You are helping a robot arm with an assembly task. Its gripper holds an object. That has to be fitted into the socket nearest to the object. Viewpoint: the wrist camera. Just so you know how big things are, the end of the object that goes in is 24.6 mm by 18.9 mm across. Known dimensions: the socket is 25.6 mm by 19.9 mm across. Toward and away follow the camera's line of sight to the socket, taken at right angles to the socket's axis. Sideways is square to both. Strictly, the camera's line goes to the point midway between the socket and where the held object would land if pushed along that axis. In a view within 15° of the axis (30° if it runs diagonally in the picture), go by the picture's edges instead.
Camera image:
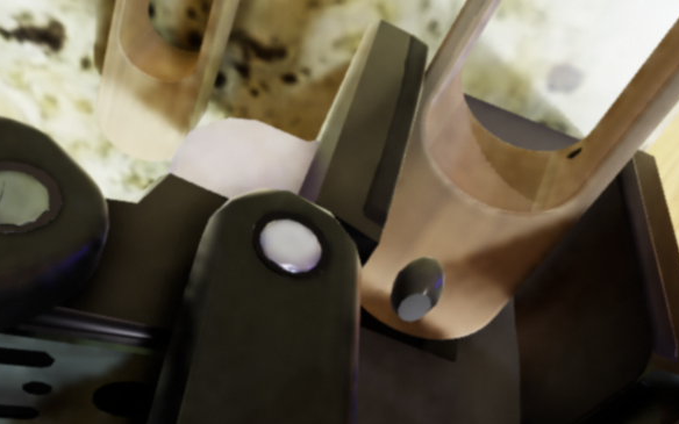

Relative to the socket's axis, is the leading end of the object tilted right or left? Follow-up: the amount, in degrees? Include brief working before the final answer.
Leading end at [399, 287]
30 mm back along its center line: [497, 145]
If it were straight, that would be at [482, 137]
The difference has a component of 17.4 px right
At about 7.67 px/mm, that's 17.4 / 7.67 = 2.3 mm
Its back end leans asin(2.3 / 30) = 4° that way, so its leading end points left
=> Left, 4 degrees

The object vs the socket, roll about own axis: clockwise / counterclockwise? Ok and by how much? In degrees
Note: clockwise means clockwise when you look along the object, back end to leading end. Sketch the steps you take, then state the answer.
Across its leading end, its midline runs from [368, 266] to [431, 307]
Matched to the socket, that would run from [366, 271] to [433, 302]
So it's rolled about 12° clockwise
=> Clockwise, 12 degrees

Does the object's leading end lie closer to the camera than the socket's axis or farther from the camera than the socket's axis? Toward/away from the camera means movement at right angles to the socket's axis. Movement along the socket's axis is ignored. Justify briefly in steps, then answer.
Leading end at [399, 287], socket at [388, 290]
Gap along the axis ≈ 4.5 mm
Pushed straight in, it lands at [389, 305]
Its miss has a component of 12.2 px closer to the camera
Scale that way ≈ 4.15 px/mm
Offset = 12.2 / 4.15 = 2.9 mm
=> Closer

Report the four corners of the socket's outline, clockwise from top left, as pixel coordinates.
[328, 226], [462, 278], [455, 363], [301, 304]

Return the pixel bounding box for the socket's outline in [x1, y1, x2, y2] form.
[301, 226, 462, 363]

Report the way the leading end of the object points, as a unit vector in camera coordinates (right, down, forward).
[-0.38, 0.70, 0.61]
